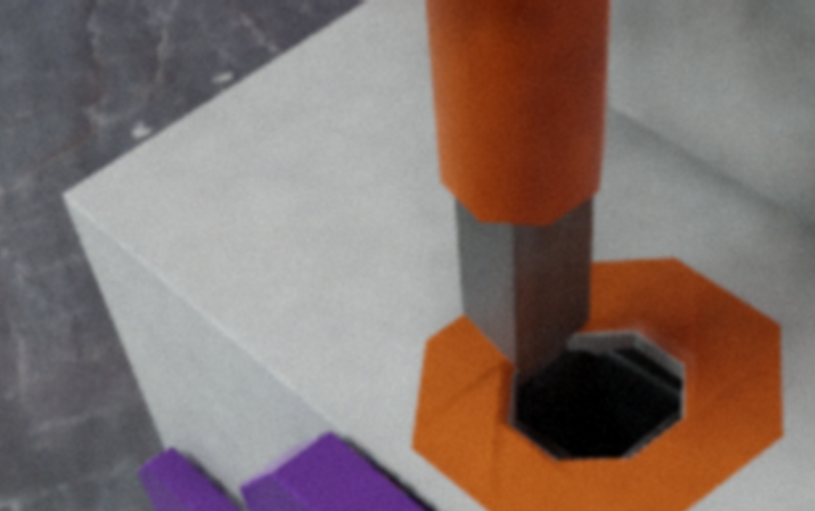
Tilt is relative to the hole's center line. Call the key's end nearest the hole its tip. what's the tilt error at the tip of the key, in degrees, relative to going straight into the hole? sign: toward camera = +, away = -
-10°

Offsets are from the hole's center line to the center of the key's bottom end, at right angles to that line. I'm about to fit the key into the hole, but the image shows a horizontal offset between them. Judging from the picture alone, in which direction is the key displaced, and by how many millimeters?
Left, 5 mm.

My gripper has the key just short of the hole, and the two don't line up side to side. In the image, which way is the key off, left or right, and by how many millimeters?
Left, 5 mm

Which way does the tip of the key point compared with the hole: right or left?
Left

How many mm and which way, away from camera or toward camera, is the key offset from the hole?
2 mm away from the camera.

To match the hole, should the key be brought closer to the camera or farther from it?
Closer
